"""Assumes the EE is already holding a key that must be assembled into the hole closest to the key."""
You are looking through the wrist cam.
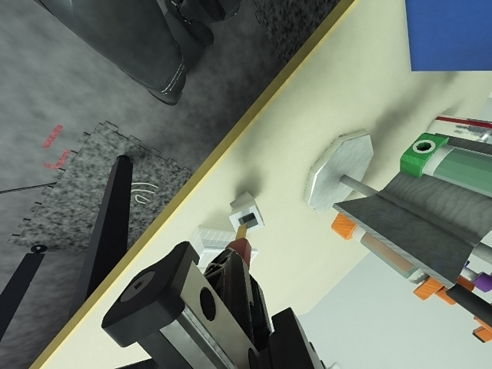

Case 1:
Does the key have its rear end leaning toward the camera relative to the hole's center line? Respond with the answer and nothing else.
no
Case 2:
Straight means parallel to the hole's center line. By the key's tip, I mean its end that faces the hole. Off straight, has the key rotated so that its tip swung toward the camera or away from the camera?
Toward the camera
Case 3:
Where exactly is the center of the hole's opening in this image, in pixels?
(248, 221)
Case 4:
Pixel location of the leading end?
(243, 225)
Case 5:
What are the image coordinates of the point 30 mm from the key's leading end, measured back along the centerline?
(239, 244)
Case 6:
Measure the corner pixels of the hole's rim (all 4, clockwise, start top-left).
(237, 218), (253, 212), (258, 224), (243, 230)
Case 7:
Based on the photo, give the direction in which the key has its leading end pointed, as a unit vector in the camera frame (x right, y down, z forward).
[0.10, -0.30, 0.95]
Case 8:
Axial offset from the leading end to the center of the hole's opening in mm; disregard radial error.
Unclear at this size: probably 0 to 16 mm. A closer look would help.
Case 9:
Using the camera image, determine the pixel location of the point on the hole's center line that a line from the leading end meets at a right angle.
(247, 224)
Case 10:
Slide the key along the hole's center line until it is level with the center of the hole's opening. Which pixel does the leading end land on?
(243, 222)
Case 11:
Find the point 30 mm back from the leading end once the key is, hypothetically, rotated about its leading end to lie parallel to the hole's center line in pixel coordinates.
(241, 236)
